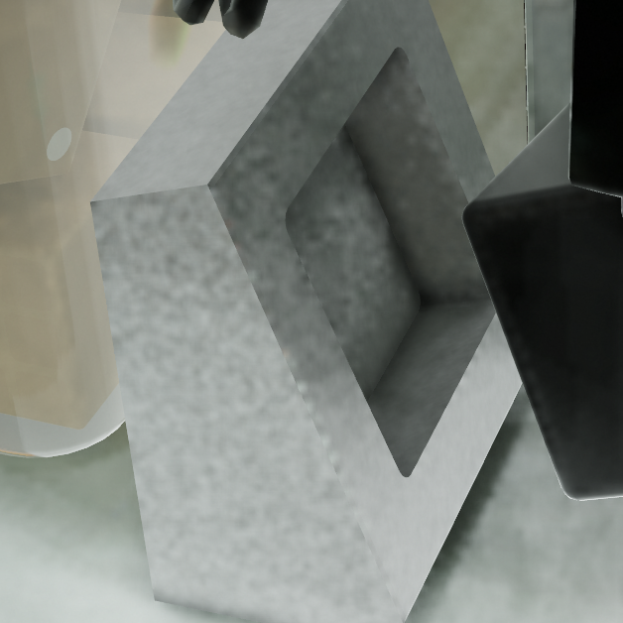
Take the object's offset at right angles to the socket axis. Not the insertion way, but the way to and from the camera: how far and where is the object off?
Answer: 9.1 mm too far from the camera

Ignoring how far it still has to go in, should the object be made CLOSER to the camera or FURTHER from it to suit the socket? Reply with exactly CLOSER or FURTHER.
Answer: CLOSER

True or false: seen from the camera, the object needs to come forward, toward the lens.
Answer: True

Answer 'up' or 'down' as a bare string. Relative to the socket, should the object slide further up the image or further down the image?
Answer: up

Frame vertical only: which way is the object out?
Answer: Toward the bottom

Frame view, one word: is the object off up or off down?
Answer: down

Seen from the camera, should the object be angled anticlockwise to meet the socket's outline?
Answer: Yes

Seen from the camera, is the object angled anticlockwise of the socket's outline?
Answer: No

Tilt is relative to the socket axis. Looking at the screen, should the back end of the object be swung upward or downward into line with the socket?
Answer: downward

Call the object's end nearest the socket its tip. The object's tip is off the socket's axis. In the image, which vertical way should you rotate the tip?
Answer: Up

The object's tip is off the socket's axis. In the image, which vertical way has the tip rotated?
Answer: Down

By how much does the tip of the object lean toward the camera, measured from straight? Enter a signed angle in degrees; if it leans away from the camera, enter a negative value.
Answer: -3°

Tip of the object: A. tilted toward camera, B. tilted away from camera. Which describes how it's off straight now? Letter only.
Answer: B
